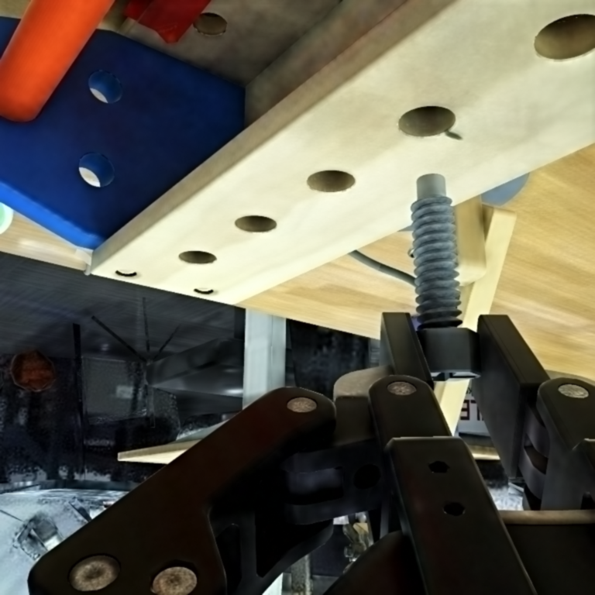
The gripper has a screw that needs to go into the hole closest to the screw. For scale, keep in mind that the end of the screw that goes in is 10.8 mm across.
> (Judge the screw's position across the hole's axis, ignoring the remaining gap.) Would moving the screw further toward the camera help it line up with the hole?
Yes
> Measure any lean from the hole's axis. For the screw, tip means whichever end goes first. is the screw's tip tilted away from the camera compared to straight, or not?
no
